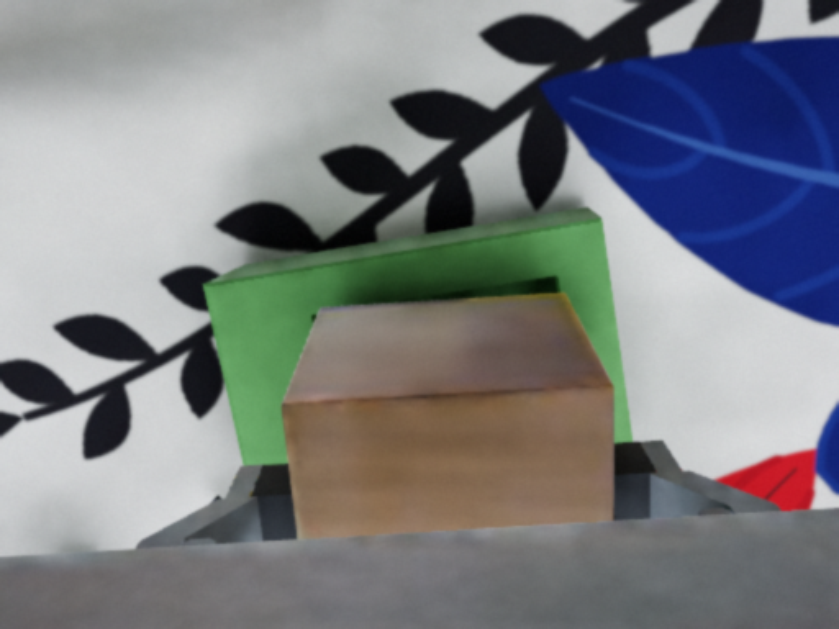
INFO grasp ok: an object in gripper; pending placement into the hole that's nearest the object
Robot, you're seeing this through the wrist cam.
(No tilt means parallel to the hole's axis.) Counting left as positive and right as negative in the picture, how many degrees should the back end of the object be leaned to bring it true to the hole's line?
6°
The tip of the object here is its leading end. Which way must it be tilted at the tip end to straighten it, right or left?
right
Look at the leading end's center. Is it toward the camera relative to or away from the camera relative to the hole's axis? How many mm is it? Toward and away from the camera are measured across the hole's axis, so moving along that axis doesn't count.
2.6 mm toward
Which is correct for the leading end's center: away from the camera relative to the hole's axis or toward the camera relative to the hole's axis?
toward
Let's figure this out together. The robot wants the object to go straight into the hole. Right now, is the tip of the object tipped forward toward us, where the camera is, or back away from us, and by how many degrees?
Forward toward us, 6 degrees.
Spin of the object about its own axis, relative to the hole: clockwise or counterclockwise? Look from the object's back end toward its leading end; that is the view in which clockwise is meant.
clockwise
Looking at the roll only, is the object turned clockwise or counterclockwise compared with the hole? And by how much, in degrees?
7° clockwise
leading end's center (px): [449, 412]
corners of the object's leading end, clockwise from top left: [319, 306], [565, 291], [569, 510], [342, 522]
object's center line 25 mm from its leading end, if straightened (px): [442, 446]
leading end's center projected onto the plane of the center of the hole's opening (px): [450, 404]
